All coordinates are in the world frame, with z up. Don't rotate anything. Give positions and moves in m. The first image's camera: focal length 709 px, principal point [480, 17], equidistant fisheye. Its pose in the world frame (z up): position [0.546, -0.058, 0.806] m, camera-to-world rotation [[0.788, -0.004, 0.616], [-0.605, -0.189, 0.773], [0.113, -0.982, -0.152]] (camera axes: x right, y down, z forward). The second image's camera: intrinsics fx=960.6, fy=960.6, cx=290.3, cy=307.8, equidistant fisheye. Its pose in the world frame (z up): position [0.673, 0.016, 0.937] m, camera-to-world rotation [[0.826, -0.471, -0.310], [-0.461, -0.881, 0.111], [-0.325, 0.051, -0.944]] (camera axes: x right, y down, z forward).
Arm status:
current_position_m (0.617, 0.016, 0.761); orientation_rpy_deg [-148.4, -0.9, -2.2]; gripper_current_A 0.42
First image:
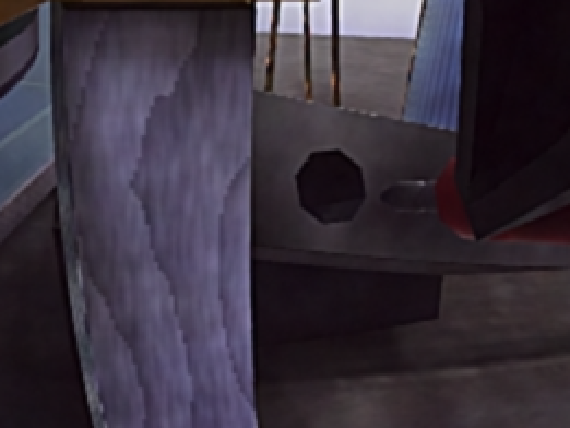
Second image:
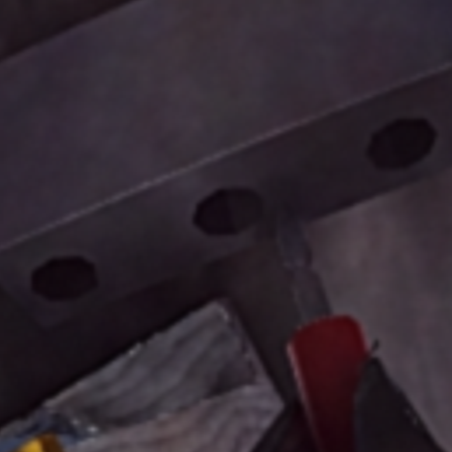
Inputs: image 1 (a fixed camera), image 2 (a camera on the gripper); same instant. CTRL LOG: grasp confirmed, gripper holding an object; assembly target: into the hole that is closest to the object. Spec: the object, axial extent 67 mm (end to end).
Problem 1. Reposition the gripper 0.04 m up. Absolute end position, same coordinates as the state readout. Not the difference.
(0.617, 0.016, 0.801)
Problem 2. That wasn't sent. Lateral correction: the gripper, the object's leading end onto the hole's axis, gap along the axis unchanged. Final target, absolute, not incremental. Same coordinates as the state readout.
(0.606, 0.018, 0.764)
